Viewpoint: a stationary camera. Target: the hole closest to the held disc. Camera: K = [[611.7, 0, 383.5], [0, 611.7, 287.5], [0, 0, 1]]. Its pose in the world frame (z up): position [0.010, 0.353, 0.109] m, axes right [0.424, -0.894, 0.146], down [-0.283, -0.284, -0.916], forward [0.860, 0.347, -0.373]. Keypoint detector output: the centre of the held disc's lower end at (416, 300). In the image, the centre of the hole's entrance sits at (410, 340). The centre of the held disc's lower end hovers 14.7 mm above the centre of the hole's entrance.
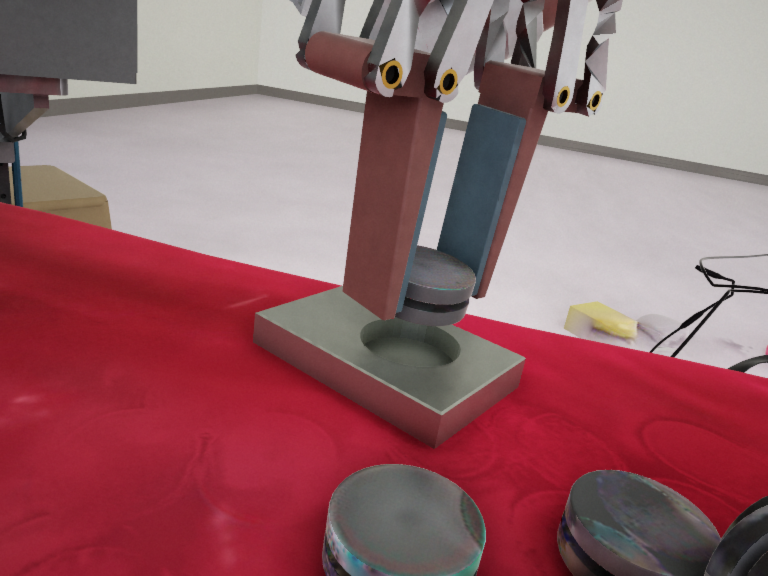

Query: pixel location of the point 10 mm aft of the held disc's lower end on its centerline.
(423, 273)
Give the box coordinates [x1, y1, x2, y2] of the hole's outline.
[360, 318, 460, 366]
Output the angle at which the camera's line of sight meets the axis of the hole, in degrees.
63.6°
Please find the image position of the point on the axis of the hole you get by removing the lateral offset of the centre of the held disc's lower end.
(417, 301)
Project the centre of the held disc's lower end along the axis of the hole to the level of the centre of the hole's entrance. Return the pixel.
(409, 340)
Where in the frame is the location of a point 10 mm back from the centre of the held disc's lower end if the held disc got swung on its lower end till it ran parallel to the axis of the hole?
(421, 272)
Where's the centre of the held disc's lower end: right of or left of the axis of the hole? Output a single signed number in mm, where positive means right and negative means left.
0
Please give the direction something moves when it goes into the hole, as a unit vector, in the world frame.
[0.00, 0.00, -1.00]
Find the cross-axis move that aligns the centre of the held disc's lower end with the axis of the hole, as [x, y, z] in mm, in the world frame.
[-0.3, -0.6, 0.0]
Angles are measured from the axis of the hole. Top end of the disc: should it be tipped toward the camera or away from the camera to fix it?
away
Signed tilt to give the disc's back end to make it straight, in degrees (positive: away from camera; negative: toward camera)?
+3.2°
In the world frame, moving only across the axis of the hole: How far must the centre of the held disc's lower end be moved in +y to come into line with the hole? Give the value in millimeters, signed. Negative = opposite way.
-1
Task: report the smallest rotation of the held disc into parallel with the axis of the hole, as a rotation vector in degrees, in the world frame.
[-5, 2, 0]
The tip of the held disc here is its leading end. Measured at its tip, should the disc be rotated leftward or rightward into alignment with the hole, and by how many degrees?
Rightward, 4.6°
